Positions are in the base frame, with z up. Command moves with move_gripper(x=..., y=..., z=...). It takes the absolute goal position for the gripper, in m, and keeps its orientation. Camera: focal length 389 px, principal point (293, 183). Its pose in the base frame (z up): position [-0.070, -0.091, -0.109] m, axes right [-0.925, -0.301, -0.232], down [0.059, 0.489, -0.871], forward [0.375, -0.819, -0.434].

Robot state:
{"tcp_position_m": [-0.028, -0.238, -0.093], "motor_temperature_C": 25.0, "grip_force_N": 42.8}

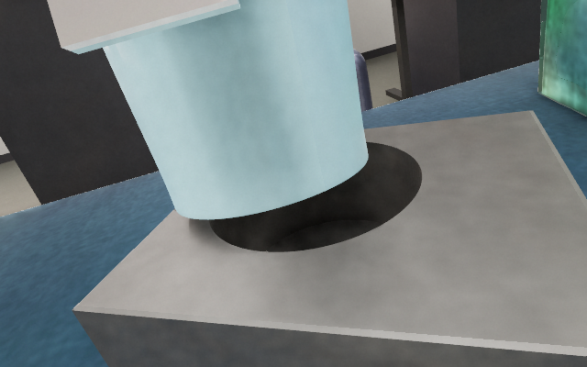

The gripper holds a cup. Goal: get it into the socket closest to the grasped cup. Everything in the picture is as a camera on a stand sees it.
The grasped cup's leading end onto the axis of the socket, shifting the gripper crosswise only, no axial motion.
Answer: move_gripper(x=-0.039, y=-0.243, z=-0.093)

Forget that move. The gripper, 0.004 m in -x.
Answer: move_gripper(x=-0.032, y=-0.238, z=-0.093)
